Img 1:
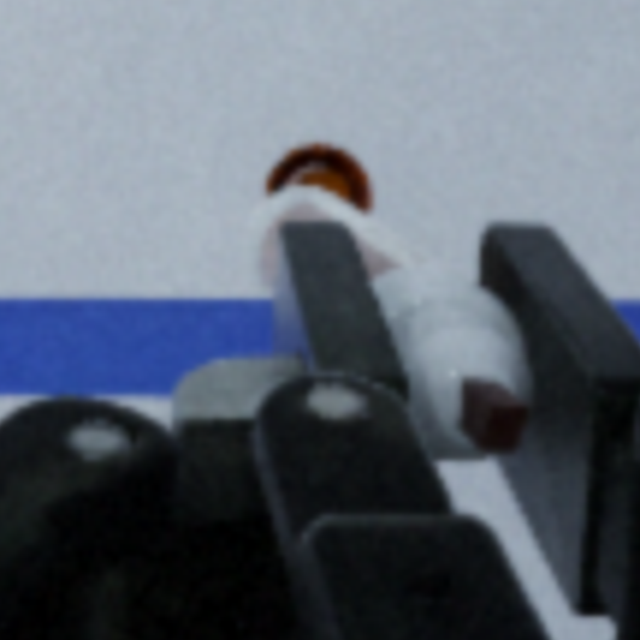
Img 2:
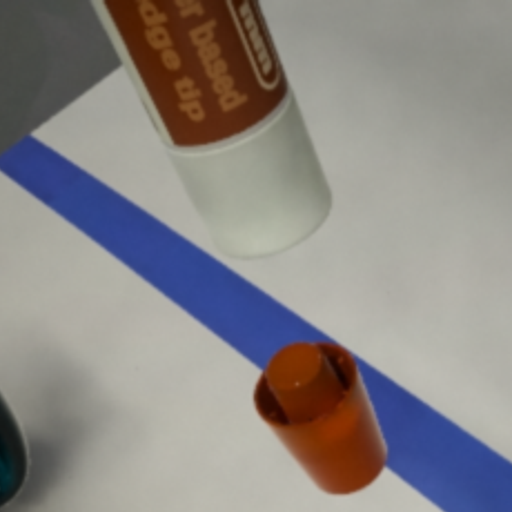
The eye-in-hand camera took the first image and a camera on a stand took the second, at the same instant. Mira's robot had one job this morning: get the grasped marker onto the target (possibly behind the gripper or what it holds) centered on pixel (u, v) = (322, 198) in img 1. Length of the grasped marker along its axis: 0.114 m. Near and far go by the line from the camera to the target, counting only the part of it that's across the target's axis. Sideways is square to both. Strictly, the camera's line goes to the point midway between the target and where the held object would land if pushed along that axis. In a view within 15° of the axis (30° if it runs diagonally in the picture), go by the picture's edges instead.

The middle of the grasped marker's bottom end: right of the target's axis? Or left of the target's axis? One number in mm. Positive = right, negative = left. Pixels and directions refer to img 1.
-6
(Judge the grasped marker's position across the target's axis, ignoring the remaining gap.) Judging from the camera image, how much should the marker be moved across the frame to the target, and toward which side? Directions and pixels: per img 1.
6 mm toward the right
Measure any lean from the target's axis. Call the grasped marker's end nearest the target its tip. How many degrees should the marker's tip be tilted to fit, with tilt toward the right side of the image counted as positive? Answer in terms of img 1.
3°
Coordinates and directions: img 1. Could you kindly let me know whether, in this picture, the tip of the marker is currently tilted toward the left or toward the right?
The tip is tilted toward the left.
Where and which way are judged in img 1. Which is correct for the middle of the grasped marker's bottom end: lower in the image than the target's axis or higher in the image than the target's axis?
Lower
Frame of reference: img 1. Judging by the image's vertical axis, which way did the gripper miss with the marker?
Down
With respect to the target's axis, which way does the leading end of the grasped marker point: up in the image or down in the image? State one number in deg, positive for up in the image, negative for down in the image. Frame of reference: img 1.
+4
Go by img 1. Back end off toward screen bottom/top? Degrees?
Toward screen bottom, 4°
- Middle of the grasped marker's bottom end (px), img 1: (302, 244)
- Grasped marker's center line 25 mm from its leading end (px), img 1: (329, 269)
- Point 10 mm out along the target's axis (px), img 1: (328, 201)
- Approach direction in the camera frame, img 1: [0.07, 0.04, 1.00]
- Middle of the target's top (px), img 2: (293, 363)
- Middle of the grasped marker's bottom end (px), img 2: (271, 217)
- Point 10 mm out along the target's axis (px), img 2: (270, 321)
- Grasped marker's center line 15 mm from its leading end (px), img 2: (229, 121)
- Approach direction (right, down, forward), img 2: [0.29, 0.58, 0.76]
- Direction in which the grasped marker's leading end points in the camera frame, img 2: [0.28, 0.65, 0.71]
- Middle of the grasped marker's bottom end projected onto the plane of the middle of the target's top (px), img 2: (340, 357)
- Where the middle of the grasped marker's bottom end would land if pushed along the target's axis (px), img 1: (286, 232)
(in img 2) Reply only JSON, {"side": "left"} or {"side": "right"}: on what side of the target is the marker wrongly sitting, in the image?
{"side": "right"}
